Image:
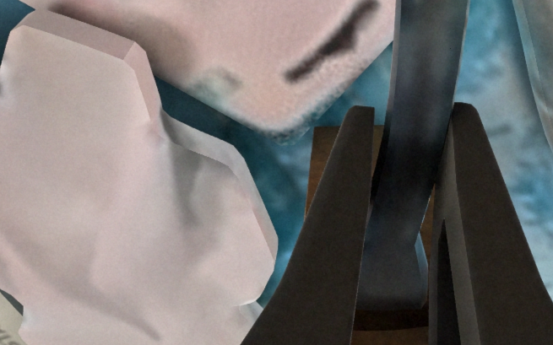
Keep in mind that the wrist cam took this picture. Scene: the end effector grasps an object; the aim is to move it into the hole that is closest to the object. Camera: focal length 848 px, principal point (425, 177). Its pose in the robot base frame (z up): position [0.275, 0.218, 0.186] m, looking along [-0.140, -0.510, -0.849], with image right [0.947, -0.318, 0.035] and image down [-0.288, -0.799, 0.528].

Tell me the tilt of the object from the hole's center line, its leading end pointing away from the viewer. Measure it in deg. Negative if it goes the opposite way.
21

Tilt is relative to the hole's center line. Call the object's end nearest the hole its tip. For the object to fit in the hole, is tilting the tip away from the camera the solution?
No

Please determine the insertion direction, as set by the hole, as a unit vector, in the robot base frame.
[-0.32, -0.95, 0.00]

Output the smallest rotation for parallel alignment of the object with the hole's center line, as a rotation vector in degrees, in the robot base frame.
[-20, 7, 5]

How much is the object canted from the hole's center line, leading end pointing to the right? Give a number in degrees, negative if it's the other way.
-4

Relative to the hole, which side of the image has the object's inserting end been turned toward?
Left

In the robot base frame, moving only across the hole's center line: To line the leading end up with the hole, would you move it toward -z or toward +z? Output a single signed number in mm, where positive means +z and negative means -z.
0.1

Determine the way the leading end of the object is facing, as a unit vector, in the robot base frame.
[-0.38, -0.86, -0.35]

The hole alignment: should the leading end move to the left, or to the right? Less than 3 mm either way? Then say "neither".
neither
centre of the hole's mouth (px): (381, 311)
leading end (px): (378, 296)
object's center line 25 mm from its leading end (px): (386, 215)
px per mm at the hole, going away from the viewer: 3.7
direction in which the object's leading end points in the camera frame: [-0.10, 0.61, 0.79]
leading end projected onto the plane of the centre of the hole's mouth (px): (378, 311)
